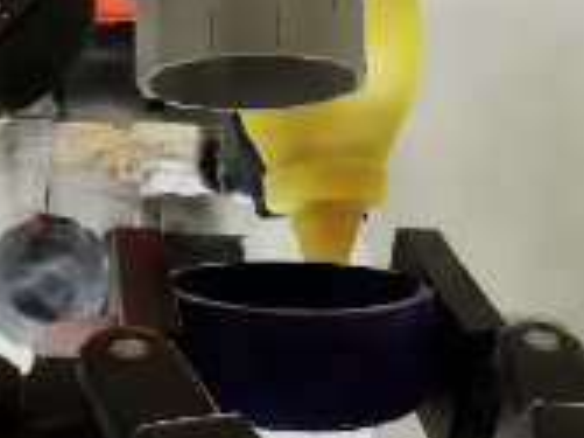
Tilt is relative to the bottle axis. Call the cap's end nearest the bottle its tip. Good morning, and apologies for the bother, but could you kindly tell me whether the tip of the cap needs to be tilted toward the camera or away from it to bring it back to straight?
Away

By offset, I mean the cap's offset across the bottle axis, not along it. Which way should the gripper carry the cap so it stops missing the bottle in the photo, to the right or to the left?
It should carry it to the left.

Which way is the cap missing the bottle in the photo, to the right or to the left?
It's missing it to the right.

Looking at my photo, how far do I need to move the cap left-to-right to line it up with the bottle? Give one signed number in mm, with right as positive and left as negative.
-6 mm

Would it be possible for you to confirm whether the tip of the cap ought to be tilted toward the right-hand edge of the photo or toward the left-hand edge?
It ought to be tilted toward the left-hand edge.

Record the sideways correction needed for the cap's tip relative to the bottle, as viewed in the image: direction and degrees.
Left, 3°

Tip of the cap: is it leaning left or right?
Right.
